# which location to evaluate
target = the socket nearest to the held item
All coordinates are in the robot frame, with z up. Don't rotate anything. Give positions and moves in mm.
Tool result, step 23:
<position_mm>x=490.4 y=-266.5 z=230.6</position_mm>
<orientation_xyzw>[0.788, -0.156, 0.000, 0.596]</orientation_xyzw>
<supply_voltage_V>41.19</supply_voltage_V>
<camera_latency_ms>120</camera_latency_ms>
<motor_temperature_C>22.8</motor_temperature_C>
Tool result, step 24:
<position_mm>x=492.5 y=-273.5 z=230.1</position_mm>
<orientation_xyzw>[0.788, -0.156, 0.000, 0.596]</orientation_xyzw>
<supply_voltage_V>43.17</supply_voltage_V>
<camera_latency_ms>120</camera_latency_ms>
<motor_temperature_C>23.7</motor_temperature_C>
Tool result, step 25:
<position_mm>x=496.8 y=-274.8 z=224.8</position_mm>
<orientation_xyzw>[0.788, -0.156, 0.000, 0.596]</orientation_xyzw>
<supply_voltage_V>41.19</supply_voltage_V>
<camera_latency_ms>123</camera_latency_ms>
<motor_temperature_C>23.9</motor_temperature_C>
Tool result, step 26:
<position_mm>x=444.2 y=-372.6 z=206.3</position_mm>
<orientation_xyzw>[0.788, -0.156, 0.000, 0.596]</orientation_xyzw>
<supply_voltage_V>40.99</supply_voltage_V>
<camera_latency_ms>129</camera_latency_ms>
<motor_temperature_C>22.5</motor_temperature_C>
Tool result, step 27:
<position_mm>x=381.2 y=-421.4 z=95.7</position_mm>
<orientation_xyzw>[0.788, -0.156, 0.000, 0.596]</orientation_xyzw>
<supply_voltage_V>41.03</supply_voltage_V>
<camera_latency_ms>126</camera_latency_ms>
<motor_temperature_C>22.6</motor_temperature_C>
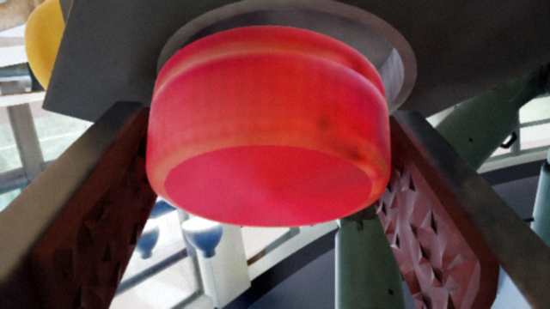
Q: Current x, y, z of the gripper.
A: x=381.2 y=-421.4 z=95.7
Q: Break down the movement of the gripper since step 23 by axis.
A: x=-109.2 y=-154.9 z=-134.9
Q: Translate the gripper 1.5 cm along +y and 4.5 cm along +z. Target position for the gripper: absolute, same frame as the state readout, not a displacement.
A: x=381.2 y=-406.4 z=140.7
